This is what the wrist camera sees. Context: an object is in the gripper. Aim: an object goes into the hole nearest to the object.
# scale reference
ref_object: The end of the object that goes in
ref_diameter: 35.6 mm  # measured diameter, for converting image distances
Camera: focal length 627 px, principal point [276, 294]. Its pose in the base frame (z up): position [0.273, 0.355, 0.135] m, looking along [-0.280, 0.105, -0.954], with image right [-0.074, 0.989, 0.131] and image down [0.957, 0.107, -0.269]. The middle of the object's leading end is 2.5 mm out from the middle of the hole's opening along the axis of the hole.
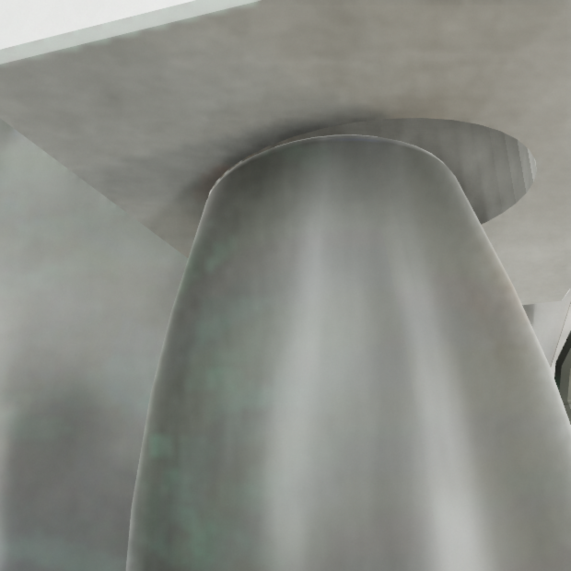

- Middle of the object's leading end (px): [329, 195]
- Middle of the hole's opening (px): [366, 203]
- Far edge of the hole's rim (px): [367, 253]
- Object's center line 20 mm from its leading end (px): [344, 387]
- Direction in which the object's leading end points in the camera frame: [-0.04, -0.94, 0.33]
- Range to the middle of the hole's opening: 7.5 cm
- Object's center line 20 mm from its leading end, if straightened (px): [345, 390]
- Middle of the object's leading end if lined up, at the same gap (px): [368, 223]
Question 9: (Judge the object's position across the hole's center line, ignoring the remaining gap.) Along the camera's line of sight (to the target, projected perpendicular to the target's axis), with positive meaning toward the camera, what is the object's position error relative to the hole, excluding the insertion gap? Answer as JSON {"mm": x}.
{"mm": 9.0}
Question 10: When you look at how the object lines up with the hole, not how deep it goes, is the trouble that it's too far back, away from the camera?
No
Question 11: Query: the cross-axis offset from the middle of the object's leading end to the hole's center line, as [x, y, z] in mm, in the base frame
[-0.8, 6.3, -7.6]
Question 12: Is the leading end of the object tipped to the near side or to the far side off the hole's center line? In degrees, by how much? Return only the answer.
4° to the far side
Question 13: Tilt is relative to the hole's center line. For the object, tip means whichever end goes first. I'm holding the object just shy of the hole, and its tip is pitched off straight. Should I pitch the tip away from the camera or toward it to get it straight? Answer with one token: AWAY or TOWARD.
TOWARD
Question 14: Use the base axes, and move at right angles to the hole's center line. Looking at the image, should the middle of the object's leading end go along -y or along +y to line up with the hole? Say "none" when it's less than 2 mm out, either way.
+y
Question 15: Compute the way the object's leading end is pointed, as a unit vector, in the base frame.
[-0.99, -0.11, -0.07]
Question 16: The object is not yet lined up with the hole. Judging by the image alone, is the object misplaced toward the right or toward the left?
Toward the left
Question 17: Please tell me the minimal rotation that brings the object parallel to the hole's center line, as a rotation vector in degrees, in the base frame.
[-1, 4, 1]
